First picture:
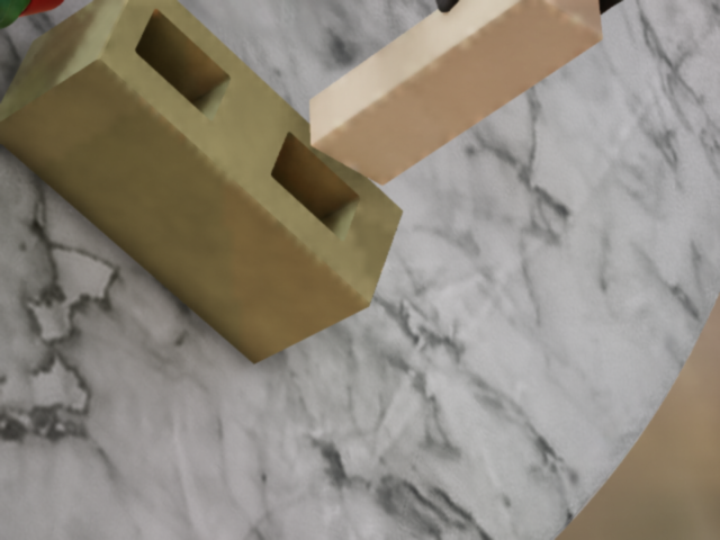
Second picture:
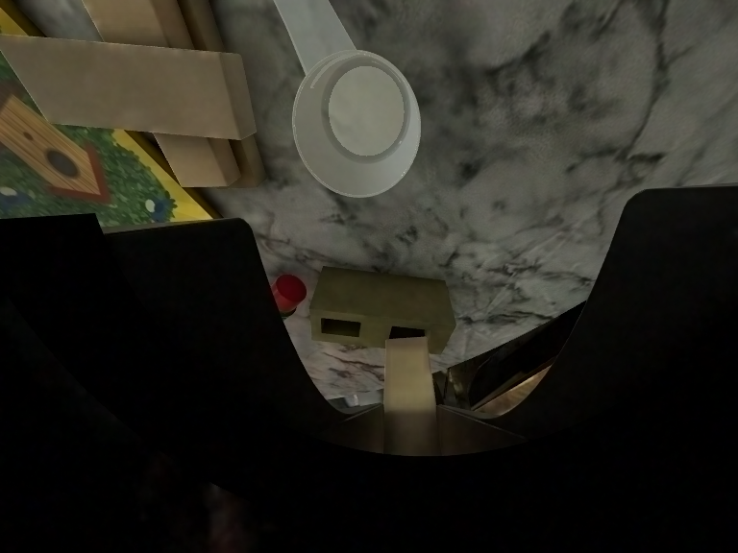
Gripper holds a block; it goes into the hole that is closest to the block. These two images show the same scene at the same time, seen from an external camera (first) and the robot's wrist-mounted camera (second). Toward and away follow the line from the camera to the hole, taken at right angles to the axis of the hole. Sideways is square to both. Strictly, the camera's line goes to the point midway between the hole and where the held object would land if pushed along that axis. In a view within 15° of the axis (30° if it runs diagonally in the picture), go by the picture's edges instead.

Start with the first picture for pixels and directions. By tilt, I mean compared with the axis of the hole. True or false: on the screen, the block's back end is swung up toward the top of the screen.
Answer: True
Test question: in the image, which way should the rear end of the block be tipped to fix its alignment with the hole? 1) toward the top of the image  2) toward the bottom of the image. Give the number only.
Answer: 2
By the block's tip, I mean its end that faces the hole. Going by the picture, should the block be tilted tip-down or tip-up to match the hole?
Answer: tip-up
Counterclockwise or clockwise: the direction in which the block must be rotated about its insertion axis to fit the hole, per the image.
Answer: clockwise
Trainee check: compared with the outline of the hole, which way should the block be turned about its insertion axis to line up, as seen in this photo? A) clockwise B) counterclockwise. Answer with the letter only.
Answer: A
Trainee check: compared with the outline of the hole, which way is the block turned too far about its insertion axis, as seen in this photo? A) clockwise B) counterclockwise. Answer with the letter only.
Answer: B
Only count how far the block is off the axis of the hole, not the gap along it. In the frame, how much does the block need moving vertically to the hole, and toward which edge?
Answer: 5.8 mm, toward the bottom edge
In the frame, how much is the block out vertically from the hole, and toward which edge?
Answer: 5.8 mm, toward the top edge
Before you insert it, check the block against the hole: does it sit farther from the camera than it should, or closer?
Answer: Farther
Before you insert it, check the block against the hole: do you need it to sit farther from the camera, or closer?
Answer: Closer
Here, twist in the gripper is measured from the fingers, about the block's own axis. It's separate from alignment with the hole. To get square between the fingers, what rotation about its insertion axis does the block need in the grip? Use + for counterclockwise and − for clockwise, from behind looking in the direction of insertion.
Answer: -5°
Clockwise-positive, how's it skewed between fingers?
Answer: -5°
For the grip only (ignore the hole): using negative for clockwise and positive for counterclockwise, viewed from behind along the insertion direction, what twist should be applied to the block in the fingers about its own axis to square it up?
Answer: -5°
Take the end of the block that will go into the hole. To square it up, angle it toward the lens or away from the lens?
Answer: Away from the lens
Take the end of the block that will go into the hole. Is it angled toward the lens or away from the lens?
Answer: Toward the lens
